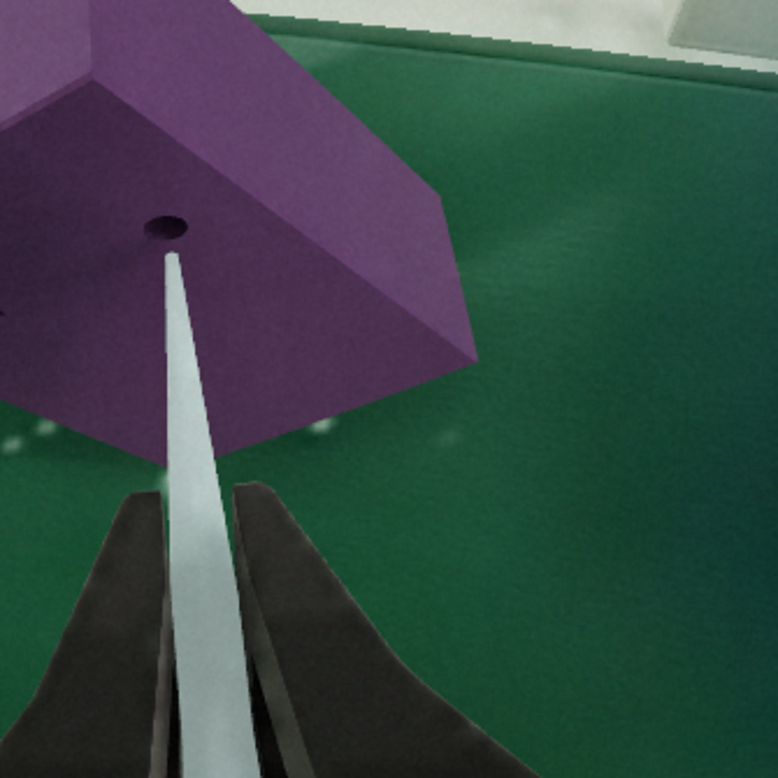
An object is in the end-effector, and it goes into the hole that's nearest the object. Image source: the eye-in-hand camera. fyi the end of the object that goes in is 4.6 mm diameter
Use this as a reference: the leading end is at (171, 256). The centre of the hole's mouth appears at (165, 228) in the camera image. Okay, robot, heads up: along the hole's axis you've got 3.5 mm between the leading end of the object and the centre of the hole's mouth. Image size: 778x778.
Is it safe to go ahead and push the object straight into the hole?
Not yet. Tilt the object's tail end 8.2 degrees away from the camera, pivoting on its leading end. Then guide it straight in.
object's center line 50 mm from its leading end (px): (212, 683)
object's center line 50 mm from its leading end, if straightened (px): (214, 701)
